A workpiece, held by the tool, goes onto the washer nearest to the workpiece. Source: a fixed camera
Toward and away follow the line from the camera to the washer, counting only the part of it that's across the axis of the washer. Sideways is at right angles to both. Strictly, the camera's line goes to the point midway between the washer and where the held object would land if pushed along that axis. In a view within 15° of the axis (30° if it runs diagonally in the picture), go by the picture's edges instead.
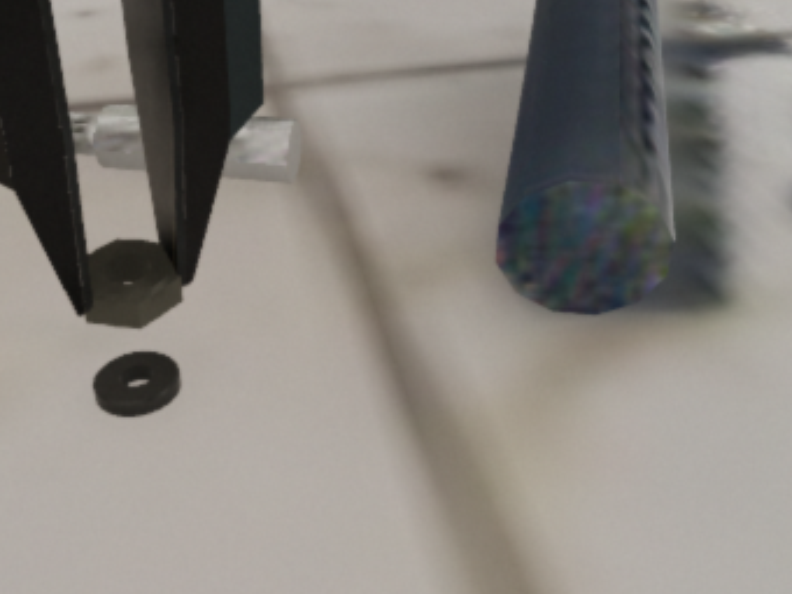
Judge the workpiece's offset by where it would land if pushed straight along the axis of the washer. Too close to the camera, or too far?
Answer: Too far.
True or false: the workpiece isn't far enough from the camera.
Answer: False
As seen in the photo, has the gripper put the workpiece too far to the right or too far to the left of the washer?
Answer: It has put it too far to the right.
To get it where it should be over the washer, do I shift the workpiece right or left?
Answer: left
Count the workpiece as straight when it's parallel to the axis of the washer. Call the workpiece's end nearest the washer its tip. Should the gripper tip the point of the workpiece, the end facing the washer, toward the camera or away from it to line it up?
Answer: Toward the camera
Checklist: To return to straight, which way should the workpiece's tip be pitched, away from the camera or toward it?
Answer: The tip should be pitched 7° toward the camera.
